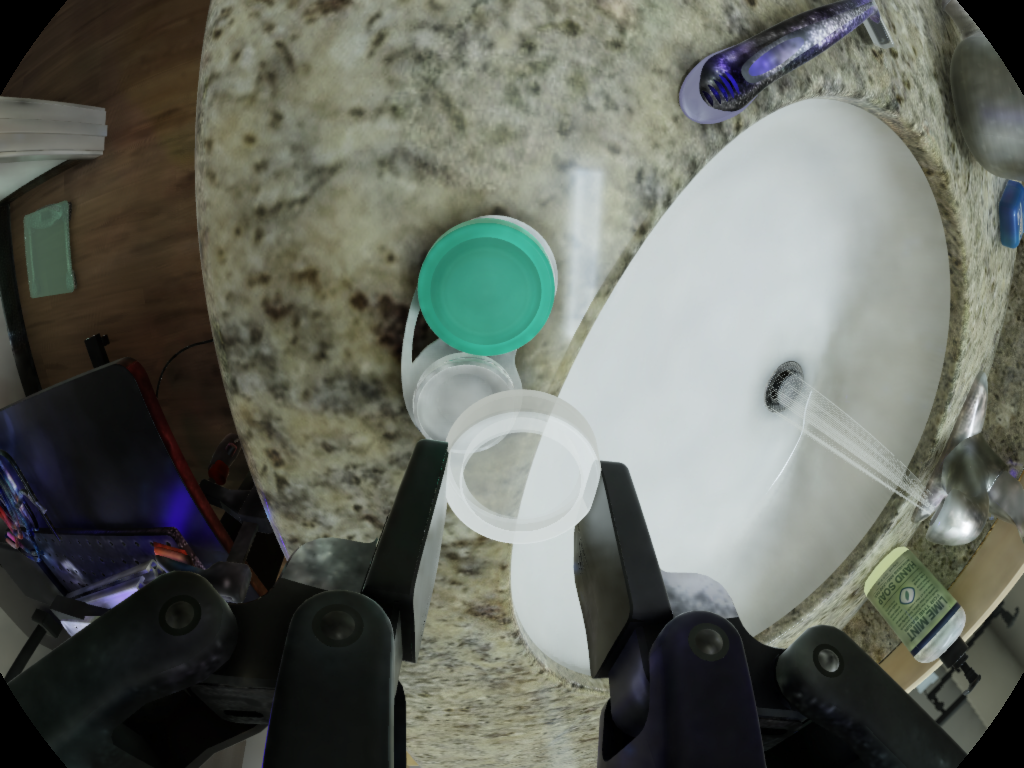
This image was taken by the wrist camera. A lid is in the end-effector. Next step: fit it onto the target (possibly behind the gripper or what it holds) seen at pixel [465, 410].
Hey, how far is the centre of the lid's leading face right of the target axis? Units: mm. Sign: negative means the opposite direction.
10.1
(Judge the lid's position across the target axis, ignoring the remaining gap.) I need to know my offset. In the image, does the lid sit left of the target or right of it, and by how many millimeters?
Right of it, 10.1 mm
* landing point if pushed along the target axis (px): (505, 406)
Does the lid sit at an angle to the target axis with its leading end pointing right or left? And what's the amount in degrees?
right, 7.6°
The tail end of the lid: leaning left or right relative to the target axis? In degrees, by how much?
left, 7.6°
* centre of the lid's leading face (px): (521, 462)
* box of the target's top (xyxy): [413, 360, 518, 454]
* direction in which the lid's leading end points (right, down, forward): [0.00, -0.32, 0.95]
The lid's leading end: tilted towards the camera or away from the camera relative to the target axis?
away
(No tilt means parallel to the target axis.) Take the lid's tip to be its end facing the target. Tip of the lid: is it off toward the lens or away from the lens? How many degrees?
Away from the lens, 7.2°
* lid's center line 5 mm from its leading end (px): (521, 474)
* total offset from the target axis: 10.1 mm
